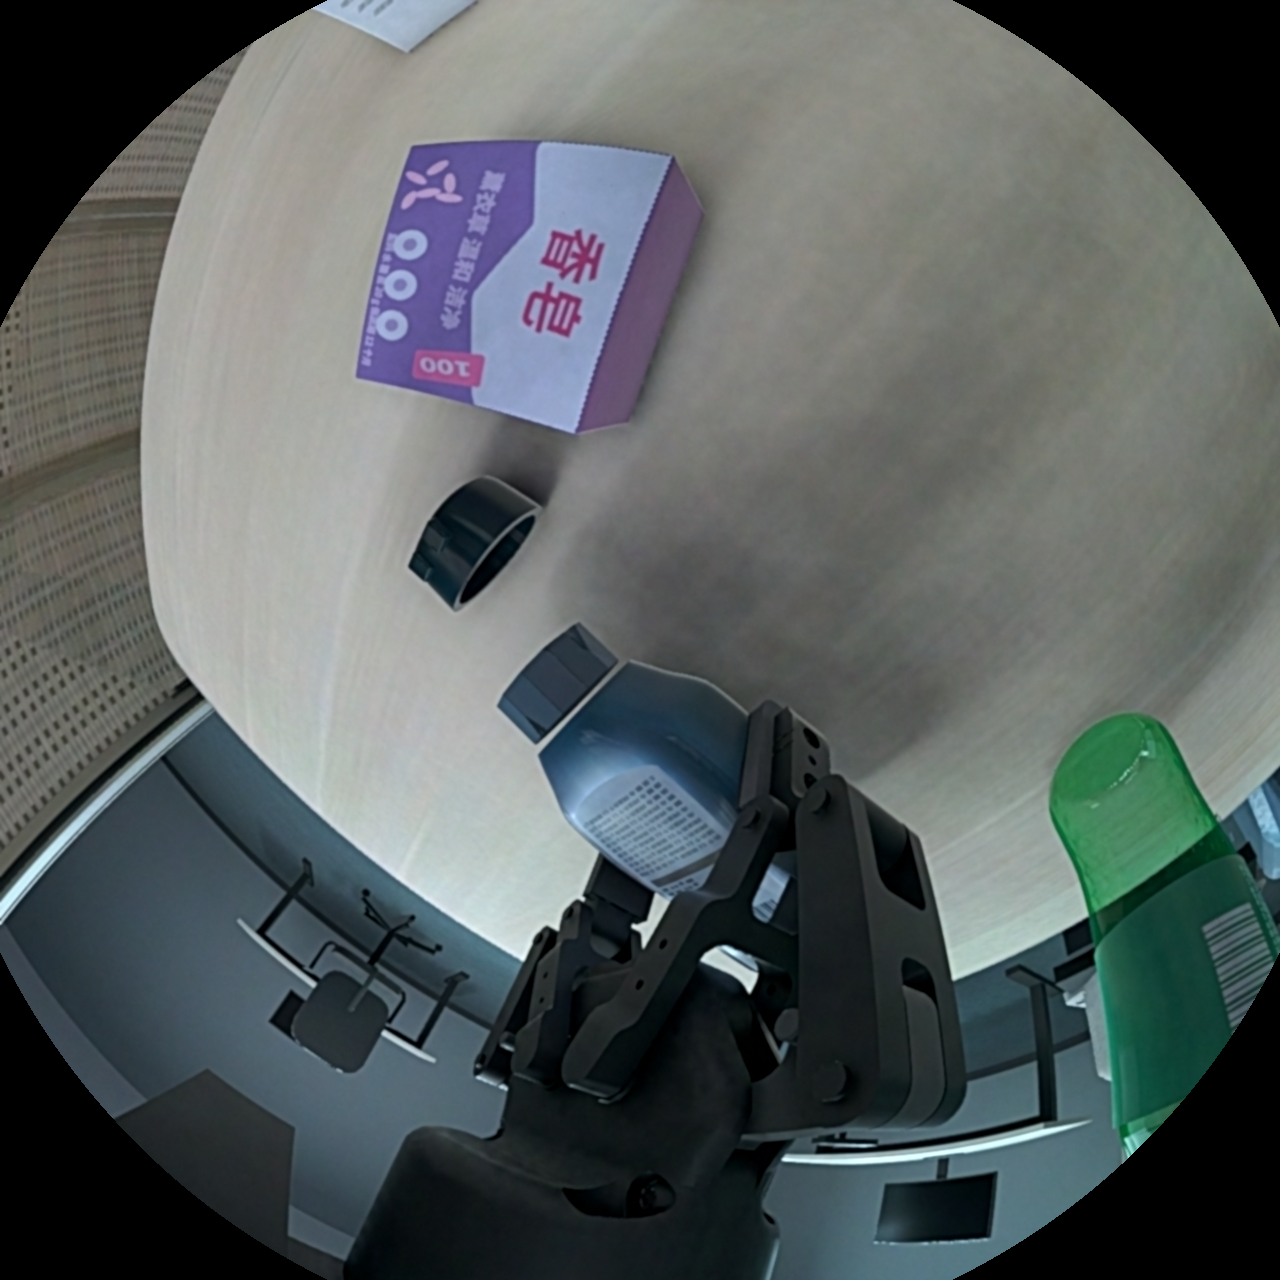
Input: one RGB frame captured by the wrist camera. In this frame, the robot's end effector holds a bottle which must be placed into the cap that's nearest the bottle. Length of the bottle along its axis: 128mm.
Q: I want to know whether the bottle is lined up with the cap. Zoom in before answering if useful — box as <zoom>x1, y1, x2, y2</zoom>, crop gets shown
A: <zoom>150, 500, 760, 1110</zoom>
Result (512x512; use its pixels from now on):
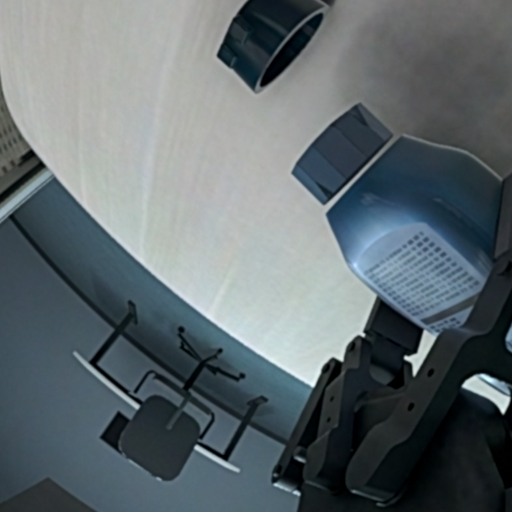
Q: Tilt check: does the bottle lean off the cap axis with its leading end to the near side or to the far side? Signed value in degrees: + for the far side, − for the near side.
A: 10
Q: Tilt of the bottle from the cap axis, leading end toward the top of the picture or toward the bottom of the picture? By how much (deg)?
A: 5° up
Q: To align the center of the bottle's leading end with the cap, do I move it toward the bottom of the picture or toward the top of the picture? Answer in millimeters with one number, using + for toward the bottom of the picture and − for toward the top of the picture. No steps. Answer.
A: -16.0
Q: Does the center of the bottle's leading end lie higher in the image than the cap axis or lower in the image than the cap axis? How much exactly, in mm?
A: 16.0 mm lower
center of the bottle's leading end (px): [326, 138]
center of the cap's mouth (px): [291, 50]
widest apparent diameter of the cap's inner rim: 96 px
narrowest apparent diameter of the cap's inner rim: 18 px
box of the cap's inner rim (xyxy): [259, 12, 323, 86]
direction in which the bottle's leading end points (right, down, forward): [-0.72, -0.70, 0.04]
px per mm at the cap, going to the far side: 0.5
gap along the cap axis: 30.1 mm
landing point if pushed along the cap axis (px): [262, 84]
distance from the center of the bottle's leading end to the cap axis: 16.1 mm
